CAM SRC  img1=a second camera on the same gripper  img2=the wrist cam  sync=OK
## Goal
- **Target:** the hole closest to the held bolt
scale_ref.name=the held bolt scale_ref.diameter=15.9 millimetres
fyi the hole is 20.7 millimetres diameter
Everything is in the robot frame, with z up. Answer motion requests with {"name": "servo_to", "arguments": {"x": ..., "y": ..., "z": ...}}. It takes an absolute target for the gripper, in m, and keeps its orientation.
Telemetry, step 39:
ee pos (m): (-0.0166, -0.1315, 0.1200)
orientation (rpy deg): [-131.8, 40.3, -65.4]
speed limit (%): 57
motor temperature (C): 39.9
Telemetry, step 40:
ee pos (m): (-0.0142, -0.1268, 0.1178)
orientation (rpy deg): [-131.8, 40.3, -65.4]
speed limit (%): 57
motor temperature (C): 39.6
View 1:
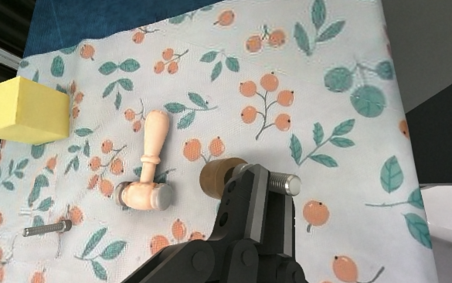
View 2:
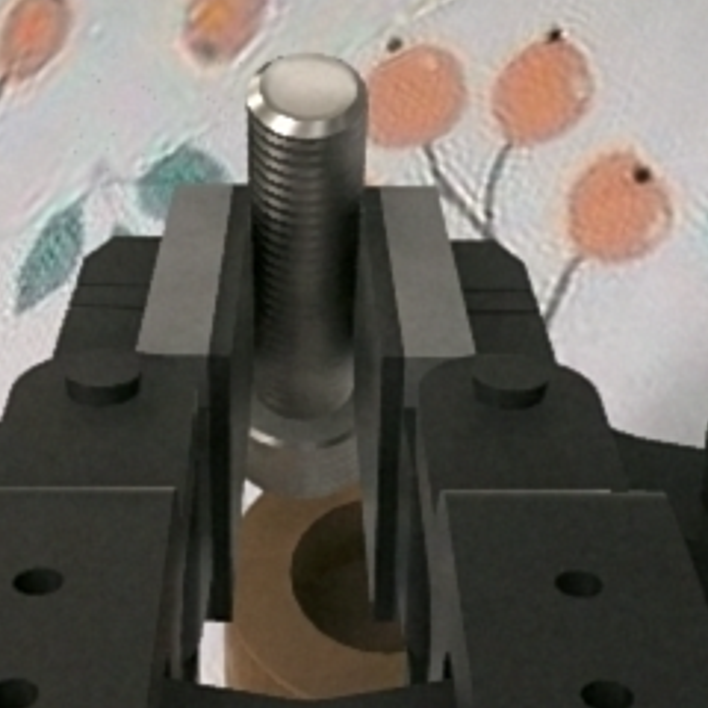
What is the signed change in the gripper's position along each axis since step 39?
(0.0024, 0.0047, -0.0022)
